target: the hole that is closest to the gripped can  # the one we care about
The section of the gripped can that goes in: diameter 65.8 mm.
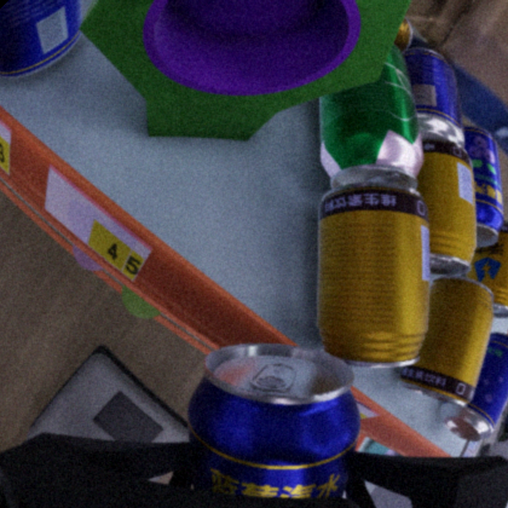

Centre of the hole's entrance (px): [252, 38]

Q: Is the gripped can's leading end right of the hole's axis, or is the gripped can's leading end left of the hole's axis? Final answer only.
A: Right

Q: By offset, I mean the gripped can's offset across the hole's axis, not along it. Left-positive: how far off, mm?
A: -1 mm
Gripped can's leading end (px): [279, 363]

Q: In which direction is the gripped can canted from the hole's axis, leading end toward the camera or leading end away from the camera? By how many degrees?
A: 3 degrees toward

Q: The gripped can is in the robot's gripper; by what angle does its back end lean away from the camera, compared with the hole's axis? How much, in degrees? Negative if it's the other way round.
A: 3
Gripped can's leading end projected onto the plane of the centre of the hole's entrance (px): [256, 74]
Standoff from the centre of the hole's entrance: 116 mm
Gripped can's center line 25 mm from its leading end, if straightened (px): [284, 423]

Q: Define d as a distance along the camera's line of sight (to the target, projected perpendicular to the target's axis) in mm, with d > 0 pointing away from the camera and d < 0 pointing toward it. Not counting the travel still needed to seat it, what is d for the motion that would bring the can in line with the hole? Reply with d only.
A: -22

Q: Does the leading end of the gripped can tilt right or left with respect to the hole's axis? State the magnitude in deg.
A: 10 degrees right

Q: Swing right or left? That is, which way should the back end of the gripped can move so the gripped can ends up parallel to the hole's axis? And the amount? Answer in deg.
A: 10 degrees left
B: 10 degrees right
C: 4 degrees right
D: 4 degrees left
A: B
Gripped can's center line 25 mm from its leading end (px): [273, 422]
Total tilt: 10 degrees
